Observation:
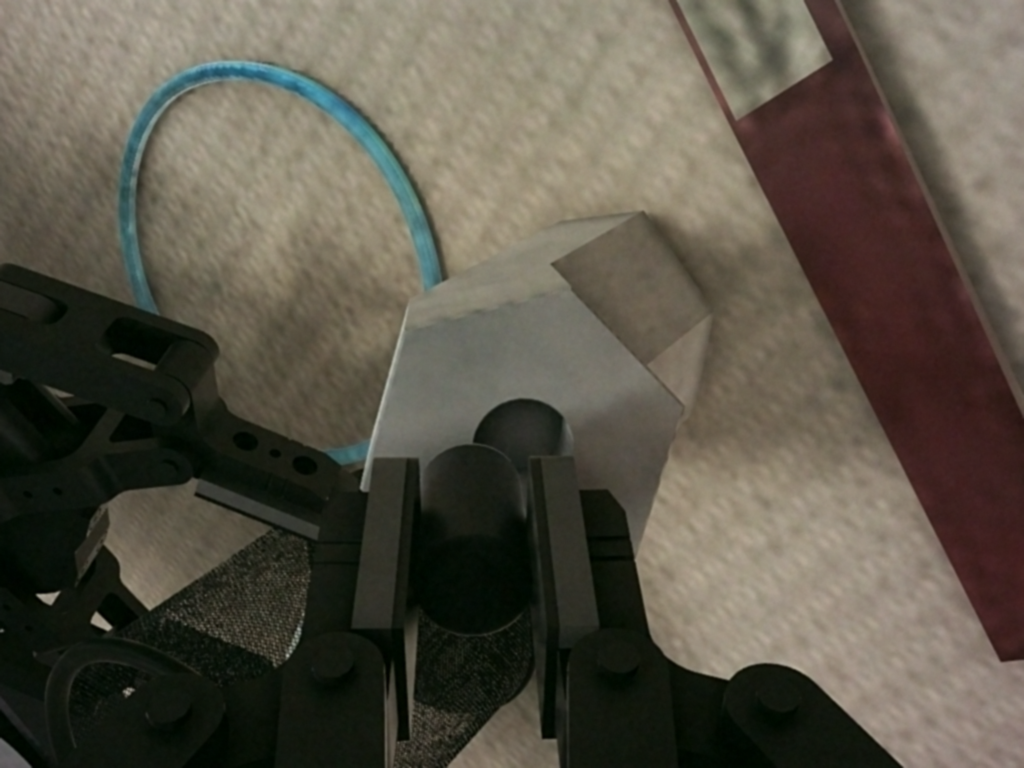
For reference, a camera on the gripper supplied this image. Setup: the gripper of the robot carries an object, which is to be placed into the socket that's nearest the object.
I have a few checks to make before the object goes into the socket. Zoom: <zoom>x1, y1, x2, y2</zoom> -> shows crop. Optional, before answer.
<zoom>260, 320, 630, 690</zoom>
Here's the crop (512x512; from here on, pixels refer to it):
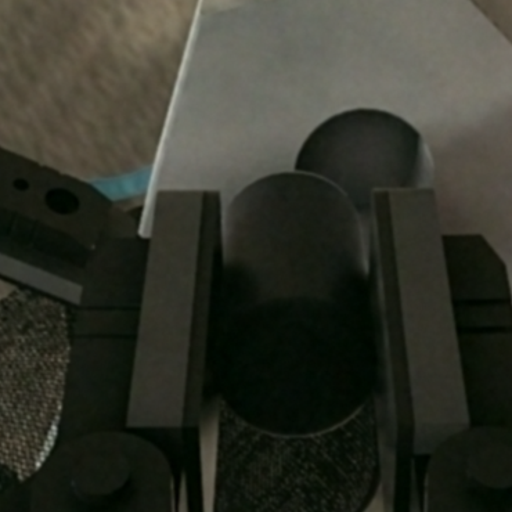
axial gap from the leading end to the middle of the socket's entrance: 10 mm
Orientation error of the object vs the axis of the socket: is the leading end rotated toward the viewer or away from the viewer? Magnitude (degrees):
12 deg toward
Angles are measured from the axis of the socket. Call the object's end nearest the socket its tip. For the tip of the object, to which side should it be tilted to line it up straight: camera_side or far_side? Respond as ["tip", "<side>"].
["tip", "far_side"]
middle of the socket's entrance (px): (364, 177)
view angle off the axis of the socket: 16 deg
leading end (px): (290, 228)
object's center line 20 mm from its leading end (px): (294, 316)
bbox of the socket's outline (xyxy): [293, 108, 434, 244]
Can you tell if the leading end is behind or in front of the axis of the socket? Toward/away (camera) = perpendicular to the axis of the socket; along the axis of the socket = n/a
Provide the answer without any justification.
behind
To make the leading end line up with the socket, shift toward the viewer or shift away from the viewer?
toward
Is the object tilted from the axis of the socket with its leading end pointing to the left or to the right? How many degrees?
3 deg right
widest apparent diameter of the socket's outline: 141 px
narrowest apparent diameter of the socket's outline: 135 px
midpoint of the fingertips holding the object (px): (297, 293)
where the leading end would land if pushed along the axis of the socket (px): (288, 206)
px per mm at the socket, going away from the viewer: 7.4
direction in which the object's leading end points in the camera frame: [-0.05, -0.41, 0.91]
